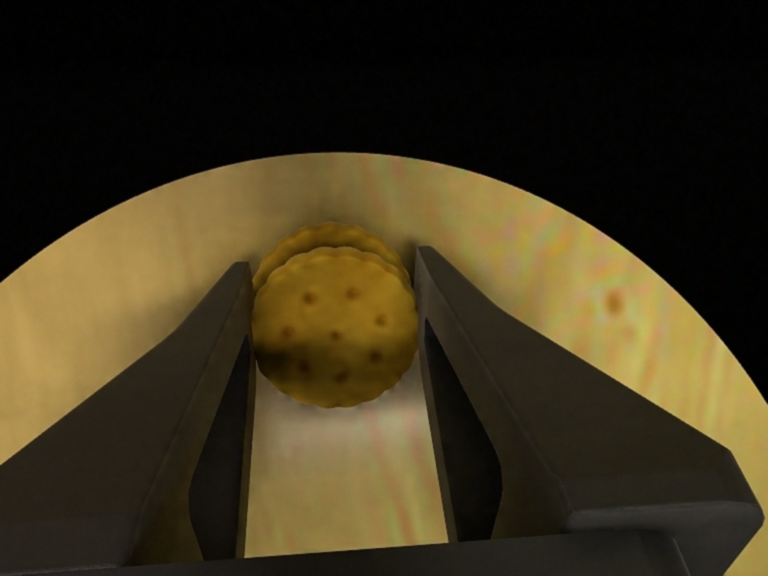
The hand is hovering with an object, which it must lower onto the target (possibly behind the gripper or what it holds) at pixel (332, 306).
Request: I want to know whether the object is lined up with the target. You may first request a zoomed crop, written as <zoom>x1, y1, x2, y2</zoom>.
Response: <zoom>160, 150, 490, 480</zoom>
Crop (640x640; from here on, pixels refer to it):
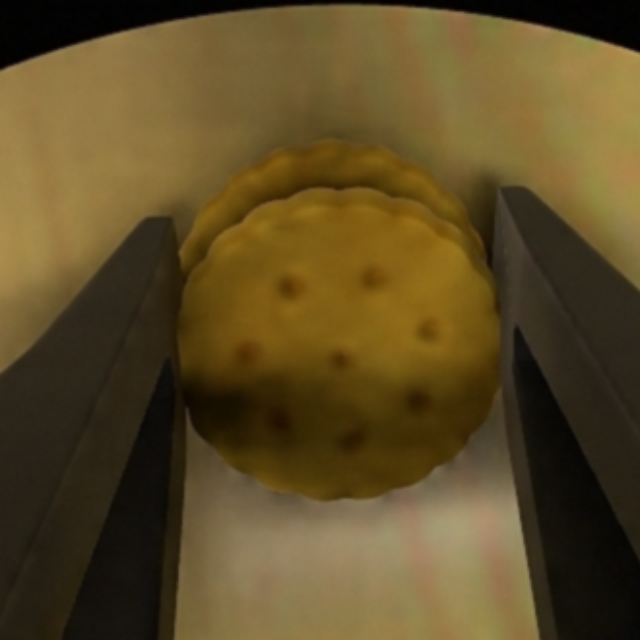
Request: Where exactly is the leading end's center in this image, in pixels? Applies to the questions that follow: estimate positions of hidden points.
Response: x=340, y=337
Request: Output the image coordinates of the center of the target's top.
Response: x=335, y=303
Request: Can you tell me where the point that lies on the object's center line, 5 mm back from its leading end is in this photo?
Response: x=343, y=357
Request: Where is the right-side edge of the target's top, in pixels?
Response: x=491, y=285
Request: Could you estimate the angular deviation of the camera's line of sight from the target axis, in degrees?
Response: 17
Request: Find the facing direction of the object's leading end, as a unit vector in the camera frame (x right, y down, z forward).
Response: [-0.12, -0.37, 0.92]
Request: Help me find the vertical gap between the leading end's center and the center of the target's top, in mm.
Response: 3.7
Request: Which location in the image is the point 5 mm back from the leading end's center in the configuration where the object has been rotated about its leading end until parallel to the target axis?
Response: x=342, y=352
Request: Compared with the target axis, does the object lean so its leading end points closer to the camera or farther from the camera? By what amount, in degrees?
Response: 6° closer
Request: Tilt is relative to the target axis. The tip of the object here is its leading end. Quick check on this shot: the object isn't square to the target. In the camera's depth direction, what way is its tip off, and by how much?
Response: Toward the camera, 6°
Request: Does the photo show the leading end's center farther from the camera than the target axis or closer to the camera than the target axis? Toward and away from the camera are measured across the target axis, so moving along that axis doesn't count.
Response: farther
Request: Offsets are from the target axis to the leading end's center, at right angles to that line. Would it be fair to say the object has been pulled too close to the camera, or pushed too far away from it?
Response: pushed
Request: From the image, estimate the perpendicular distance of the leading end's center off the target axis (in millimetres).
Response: 2.6
